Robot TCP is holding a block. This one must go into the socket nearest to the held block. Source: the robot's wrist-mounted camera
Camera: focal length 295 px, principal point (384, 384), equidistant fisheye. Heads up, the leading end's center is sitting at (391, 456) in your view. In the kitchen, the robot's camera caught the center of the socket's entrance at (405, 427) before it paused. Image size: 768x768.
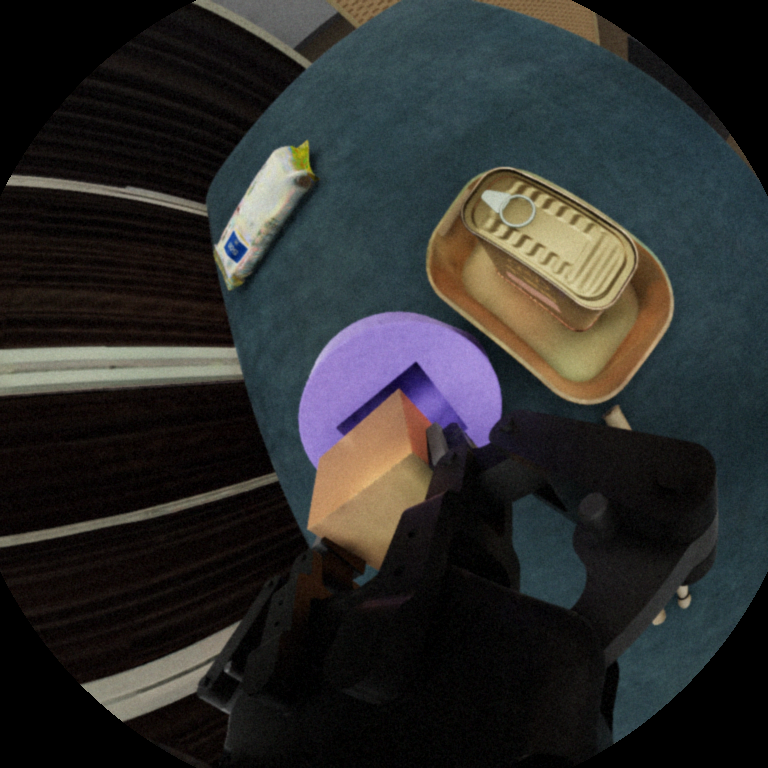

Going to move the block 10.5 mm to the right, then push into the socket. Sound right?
No. Twist the block 2.4 degrees clockwise, as seen from its back end. Then make that move, and push it straight in.
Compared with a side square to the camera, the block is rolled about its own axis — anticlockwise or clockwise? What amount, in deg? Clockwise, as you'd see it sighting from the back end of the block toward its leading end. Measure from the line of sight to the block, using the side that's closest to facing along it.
33.0 degrees anticlockwise
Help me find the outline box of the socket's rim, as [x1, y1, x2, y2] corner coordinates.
[334, 361, 469, 481]
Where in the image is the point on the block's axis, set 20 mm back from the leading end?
(396, 481)
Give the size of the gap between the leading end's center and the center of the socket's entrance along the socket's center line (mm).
22.8
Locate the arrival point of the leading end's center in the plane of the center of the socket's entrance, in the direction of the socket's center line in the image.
(387, 433)
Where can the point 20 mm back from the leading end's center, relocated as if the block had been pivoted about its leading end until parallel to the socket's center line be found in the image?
(396, 482)
